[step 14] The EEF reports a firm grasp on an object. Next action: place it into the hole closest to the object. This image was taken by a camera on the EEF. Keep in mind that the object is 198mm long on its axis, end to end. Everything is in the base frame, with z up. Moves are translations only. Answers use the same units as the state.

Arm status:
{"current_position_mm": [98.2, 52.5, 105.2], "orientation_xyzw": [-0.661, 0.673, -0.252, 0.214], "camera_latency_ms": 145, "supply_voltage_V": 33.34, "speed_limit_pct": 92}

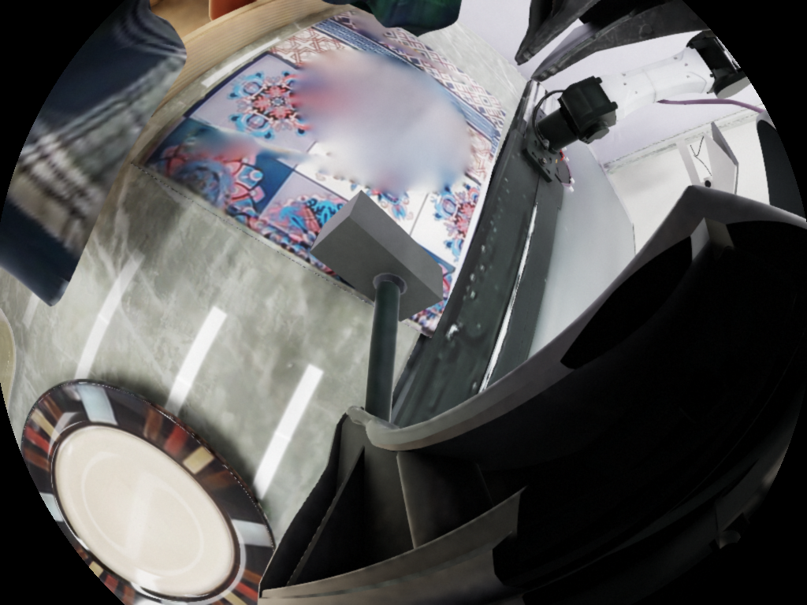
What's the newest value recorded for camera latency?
145 ms

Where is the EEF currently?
[98.2, 52.5, 105.2]

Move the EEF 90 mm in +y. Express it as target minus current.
[0.0, 90.0, 0.0]
